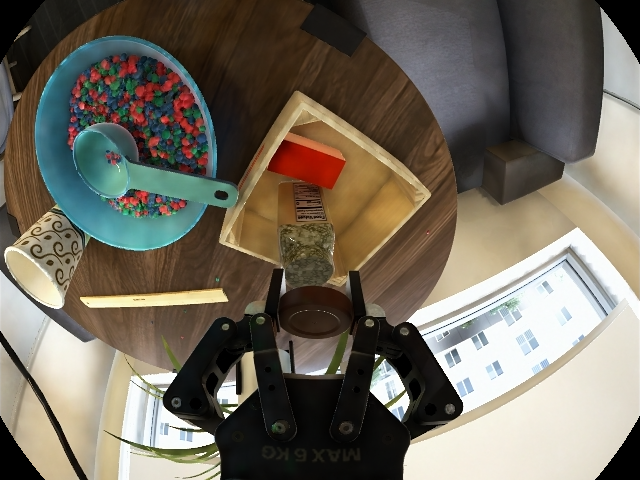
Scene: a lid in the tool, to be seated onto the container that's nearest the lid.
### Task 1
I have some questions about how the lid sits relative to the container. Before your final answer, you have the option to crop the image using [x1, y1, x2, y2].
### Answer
[240, 220, 360, 340]
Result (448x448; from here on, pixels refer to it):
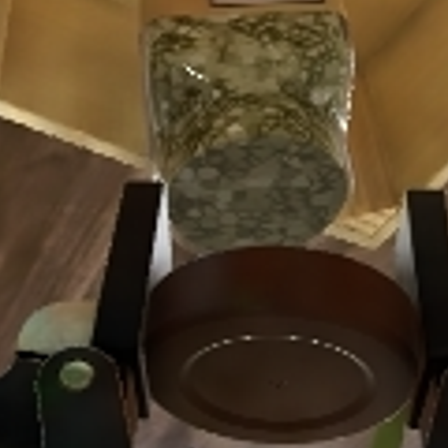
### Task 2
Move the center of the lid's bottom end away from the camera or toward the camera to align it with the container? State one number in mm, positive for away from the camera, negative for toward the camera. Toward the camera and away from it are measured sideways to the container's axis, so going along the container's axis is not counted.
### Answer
+2
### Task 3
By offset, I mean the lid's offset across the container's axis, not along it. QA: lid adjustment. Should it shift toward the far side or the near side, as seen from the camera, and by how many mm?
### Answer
Far side, 2 mm
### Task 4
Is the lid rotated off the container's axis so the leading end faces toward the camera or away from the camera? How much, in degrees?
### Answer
0°
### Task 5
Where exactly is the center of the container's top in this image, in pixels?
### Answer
[257, 205]
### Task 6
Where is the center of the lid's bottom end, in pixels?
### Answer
[280, 326]
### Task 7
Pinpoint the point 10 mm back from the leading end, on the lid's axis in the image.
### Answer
[277, 378]
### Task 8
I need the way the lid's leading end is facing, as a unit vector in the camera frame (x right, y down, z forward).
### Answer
[0.03, -0.66, 0.75]
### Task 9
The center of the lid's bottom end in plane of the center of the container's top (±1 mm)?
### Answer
No
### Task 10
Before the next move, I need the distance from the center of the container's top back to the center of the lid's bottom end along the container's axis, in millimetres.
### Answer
29 mm
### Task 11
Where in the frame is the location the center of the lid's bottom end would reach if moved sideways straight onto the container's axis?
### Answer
[276, 332]
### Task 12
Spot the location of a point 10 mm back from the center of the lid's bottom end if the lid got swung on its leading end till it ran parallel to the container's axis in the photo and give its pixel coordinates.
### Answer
[288, 377]
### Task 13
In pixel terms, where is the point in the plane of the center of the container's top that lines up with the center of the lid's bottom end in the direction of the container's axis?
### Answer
[261, 198]
